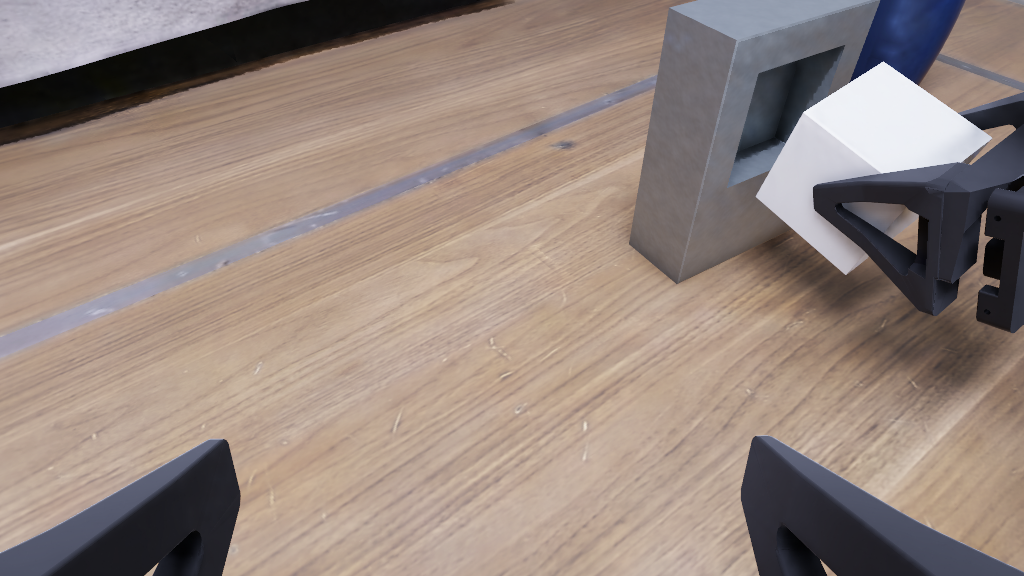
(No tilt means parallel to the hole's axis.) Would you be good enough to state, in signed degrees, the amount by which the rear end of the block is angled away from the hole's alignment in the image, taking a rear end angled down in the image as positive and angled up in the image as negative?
+9°
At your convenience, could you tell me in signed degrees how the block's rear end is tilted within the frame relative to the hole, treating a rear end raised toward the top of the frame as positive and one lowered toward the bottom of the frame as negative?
-9°
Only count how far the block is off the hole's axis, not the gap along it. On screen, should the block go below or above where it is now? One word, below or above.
below
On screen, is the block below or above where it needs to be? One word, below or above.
above
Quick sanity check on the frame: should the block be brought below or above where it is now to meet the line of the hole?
Below
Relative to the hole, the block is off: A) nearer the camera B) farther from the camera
A
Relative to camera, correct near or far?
Far
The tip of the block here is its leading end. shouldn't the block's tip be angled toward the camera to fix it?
no
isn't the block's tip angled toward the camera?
yes
